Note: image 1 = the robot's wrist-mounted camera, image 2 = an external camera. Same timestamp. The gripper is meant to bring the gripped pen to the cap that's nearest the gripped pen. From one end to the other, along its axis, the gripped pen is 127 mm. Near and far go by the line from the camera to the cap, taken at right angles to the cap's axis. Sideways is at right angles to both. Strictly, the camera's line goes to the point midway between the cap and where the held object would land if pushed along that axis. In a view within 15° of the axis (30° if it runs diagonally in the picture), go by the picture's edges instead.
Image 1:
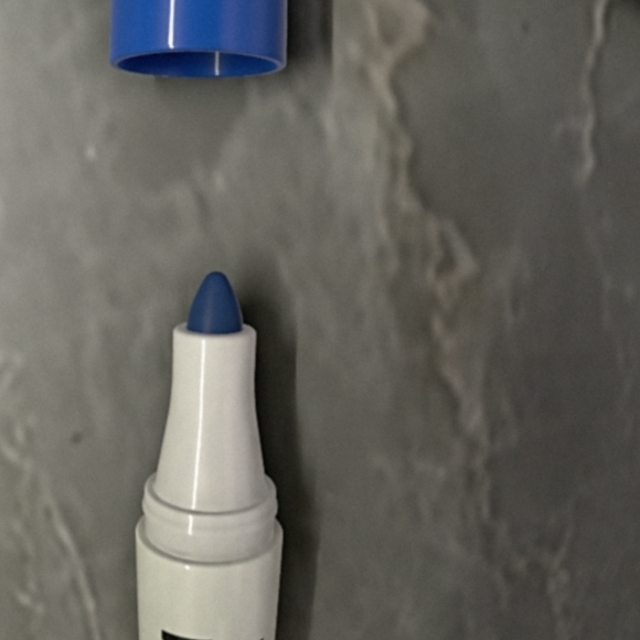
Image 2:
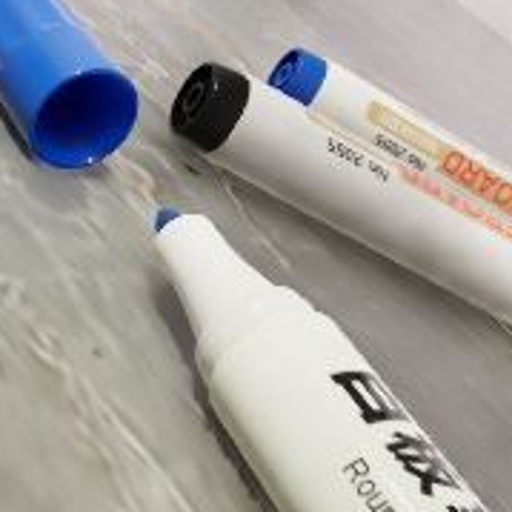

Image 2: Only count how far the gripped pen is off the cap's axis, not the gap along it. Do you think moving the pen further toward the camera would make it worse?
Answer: No

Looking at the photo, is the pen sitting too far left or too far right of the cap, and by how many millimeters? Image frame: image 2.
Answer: Too far right, 1 mm
